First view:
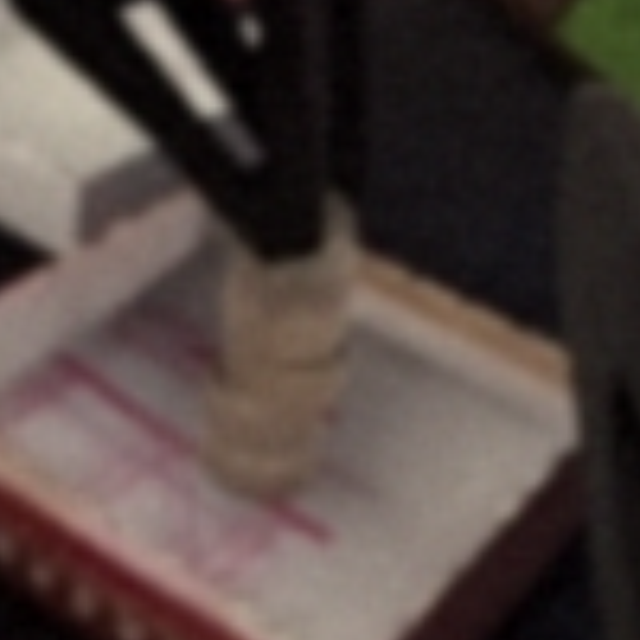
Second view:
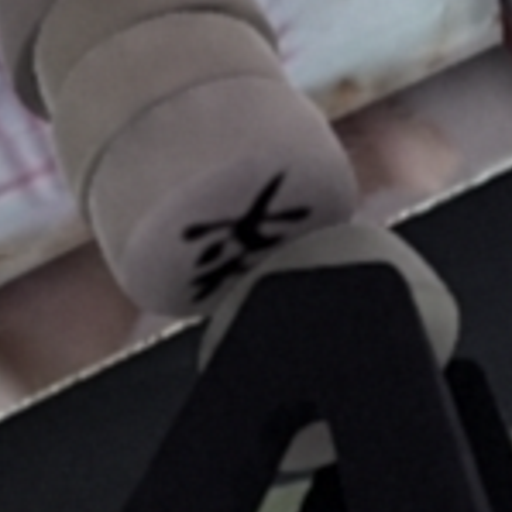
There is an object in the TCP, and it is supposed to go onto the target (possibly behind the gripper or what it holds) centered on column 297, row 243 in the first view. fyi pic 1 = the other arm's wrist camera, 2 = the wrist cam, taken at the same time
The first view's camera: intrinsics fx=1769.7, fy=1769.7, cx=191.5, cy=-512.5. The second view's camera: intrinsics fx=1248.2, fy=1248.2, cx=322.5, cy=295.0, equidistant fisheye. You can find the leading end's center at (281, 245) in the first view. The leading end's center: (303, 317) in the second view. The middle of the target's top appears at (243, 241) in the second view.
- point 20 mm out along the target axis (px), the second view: (325, 403)
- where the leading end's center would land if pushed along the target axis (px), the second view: (285, 281)
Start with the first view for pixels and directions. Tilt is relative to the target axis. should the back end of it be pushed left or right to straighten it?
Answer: left
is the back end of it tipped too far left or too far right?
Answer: right
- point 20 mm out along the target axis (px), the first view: (309, 157)
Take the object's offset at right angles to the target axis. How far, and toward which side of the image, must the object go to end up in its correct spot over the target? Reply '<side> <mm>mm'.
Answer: right 3mm
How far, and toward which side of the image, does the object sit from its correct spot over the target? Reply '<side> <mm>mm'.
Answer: left 3mm
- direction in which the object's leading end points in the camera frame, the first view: [-0.30, 0.94, 0.15]
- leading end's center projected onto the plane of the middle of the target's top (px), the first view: (279, 267)
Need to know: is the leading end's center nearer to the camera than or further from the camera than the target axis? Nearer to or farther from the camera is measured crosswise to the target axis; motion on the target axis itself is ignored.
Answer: nearer
